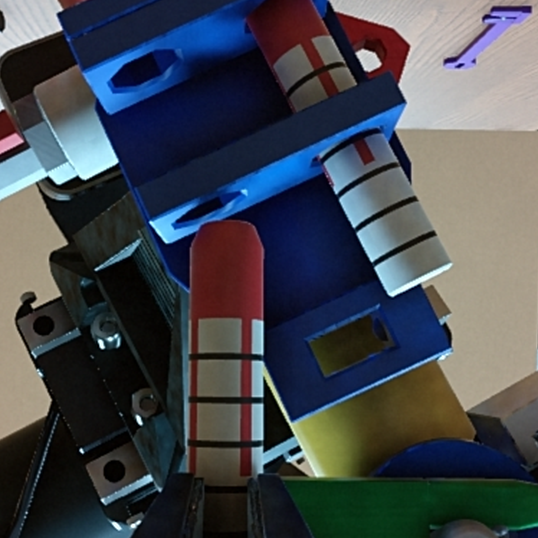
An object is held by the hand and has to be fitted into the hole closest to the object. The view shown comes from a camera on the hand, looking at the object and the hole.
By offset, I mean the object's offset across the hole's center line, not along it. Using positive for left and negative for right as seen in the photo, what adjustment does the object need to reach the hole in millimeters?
+1.2 mm

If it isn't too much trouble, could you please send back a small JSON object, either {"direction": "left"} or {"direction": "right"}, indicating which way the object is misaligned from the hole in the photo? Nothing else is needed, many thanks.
{"direction": "right"}

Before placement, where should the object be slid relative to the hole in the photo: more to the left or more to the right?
It should be slid more to the left.

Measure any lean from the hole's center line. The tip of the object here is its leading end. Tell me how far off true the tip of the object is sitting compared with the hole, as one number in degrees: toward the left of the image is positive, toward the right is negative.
-26°

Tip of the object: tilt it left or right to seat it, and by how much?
Left by 26°

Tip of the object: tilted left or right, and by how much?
Right by 26°

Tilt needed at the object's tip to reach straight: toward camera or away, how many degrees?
Toward, 2°

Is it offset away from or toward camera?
Toward

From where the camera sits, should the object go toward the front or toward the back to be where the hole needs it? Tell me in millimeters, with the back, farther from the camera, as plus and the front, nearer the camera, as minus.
+6.5 mm
